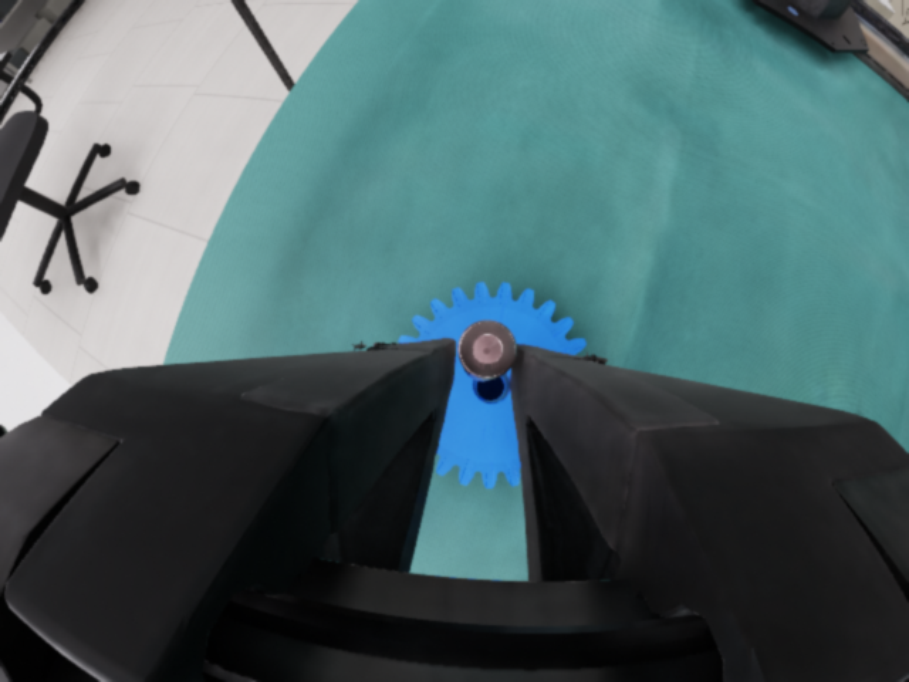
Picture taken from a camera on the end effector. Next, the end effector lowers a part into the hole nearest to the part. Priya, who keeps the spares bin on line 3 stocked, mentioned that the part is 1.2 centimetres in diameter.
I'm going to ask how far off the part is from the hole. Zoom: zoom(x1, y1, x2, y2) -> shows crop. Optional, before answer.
zoom(410, 310, 560, 460)
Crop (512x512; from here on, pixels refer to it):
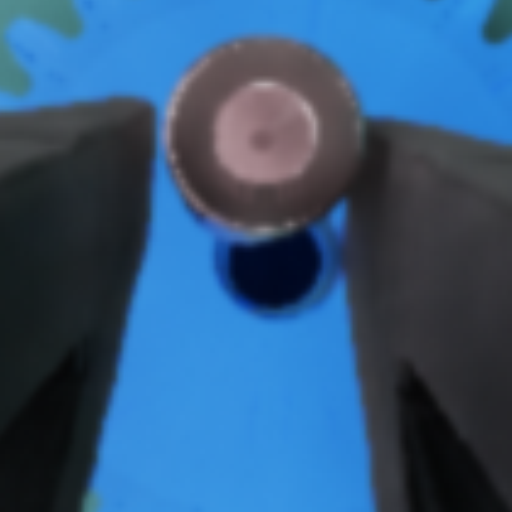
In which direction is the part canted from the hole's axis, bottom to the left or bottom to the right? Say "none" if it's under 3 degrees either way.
none
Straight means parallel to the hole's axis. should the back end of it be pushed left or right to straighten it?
left
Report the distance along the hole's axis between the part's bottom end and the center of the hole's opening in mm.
Hard to tell from nearly end-on: about 14 to 31 mm. A side view would settle it.
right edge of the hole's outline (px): (341, 253)
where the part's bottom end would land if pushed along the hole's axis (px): (246, 197)
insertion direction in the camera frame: [0.07, 0.13, 0.99]
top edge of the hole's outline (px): (279, 193)
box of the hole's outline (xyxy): [219, 194, 340, 314]
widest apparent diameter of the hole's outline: 122 px
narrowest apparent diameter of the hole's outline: 120 px
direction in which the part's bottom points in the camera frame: [0.04, 0.10, 0.99]
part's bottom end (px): (245, 179)
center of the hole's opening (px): (280, 254)
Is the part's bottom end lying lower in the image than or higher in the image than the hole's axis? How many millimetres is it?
6.4 mm higher
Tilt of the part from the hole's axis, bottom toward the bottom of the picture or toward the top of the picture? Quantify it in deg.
1.4 degrees up
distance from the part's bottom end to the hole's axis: 7.4 mm
